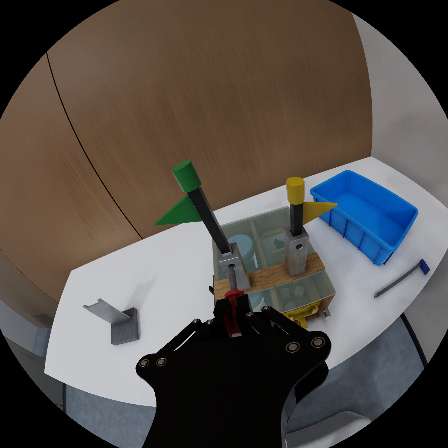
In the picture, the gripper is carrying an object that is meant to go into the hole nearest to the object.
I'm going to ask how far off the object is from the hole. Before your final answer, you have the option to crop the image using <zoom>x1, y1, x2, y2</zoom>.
<zoom>180, 220, 280, 320</zoom>
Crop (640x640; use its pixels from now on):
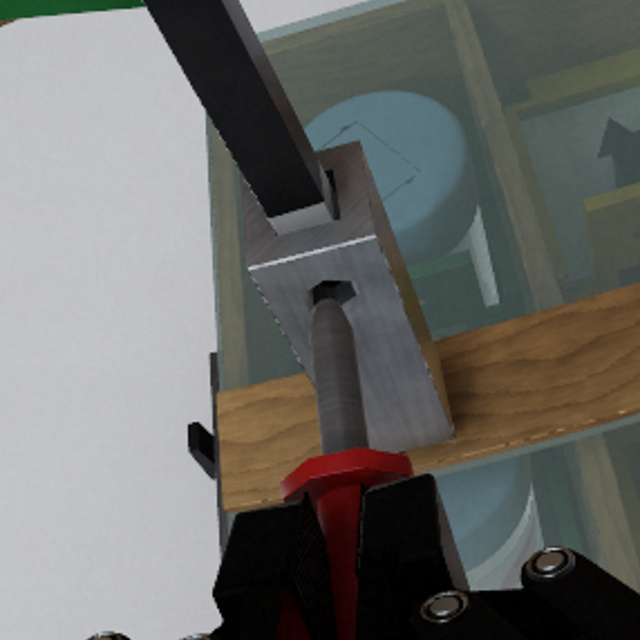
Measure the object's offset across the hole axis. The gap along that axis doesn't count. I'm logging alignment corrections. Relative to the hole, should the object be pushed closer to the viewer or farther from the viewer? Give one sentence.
It should be pushed farther from the viewer.
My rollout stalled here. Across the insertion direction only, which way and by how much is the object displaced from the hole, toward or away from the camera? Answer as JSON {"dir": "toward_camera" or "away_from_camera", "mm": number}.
{"dir": "toward_camera", "mm": 14}
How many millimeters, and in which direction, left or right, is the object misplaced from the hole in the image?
1 mm, left
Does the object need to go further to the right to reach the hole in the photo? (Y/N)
Y
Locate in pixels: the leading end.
(327, 303)
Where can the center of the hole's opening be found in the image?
(332, 297)
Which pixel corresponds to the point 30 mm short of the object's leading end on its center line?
(352, 499)
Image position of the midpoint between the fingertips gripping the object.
(355, 516)
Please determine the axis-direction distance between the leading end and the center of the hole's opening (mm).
11 mm
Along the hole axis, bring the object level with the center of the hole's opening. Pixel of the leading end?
(318, 241)
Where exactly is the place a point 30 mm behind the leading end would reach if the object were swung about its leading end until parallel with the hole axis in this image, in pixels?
(354, 497)
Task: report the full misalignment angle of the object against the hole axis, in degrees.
1°
